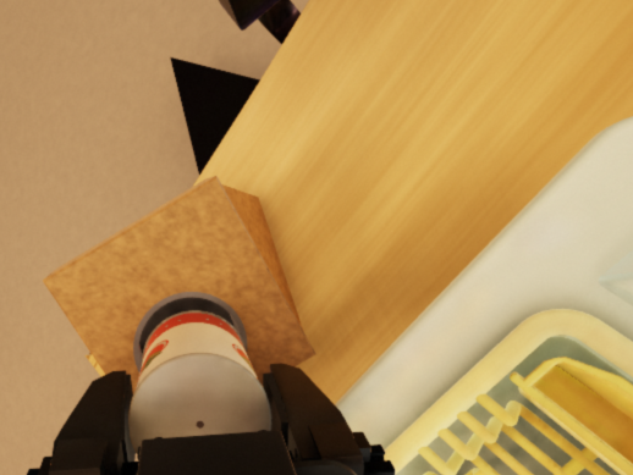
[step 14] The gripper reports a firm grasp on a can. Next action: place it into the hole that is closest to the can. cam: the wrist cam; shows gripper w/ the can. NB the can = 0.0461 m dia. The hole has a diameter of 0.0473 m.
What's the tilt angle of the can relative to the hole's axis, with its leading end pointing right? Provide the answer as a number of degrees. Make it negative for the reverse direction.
+4.4
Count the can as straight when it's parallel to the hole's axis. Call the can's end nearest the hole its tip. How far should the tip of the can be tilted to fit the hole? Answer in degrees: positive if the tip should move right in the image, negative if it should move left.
-4.4°
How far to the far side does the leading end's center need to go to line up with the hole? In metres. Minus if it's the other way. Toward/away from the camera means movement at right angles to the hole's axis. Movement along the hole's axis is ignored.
-0.0032
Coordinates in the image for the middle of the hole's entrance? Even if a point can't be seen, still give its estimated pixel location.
[190, 347]
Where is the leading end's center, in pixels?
[194, 361]
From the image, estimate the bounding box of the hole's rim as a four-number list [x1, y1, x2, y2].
[139, 297, 241, 396]
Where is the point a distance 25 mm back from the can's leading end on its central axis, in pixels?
[196, 383]
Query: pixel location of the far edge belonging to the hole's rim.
[205, 393]
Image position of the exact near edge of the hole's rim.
[175, 299]
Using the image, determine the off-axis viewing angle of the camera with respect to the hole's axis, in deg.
18.7
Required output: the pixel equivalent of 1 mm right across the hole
2.2
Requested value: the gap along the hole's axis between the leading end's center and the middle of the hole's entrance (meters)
0.0099
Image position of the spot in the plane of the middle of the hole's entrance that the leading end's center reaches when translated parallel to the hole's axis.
[192, 354]
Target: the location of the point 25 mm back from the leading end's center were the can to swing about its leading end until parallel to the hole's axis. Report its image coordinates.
[201, 382]
